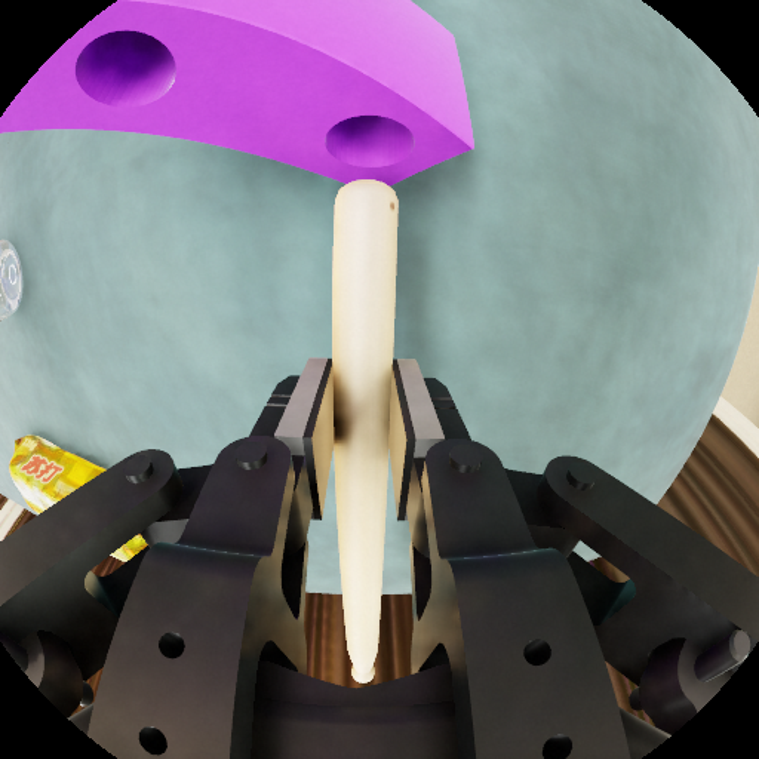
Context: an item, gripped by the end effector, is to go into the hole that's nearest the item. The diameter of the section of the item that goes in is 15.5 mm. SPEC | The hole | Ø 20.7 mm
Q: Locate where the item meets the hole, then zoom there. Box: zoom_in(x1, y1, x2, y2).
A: zoom_in(210, 40, 590, 420)
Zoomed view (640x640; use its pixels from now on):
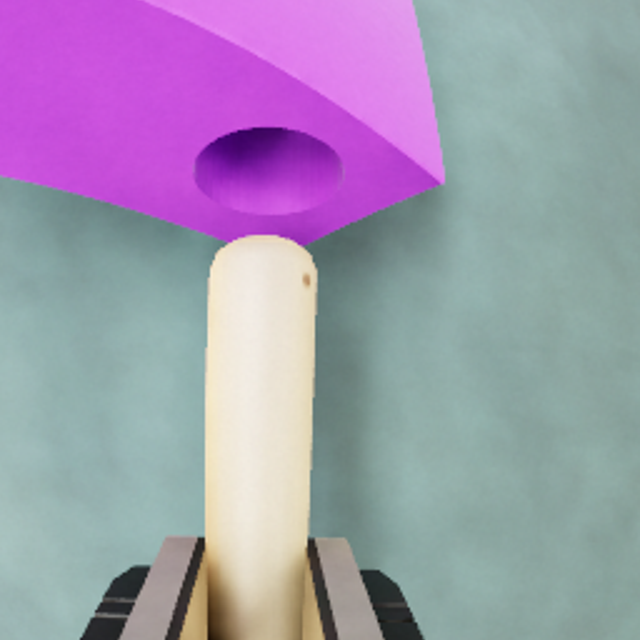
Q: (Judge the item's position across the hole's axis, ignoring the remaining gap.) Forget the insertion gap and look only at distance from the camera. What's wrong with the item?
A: Too far from the camera.
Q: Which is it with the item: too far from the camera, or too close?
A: Too far from the camera, 8.9 mm.
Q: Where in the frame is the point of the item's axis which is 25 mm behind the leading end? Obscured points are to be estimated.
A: [259, 403]
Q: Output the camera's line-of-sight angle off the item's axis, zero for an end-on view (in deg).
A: 70.3 degrees
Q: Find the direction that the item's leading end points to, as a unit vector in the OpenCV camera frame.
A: [0.03, -0.96, -0.27]
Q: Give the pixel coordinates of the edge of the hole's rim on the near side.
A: [270, 126]
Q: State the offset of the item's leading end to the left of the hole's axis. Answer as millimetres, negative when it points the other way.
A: 0.2
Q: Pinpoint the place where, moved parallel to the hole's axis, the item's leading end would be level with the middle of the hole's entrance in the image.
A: [265, 209]
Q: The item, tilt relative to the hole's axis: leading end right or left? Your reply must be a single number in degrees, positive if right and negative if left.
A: 0.1
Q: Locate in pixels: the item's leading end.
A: [264, 240]
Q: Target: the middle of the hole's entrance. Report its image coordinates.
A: [268, 175]
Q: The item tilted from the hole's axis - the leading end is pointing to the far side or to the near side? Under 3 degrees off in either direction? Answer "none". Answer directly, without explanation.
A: Near side
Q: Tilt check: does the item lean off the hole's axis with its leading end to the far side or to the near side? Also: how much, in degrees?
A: Near side, 12.2 degrees
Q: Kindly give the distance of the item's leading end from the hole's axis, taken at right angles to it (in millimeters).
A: 8.9 mm
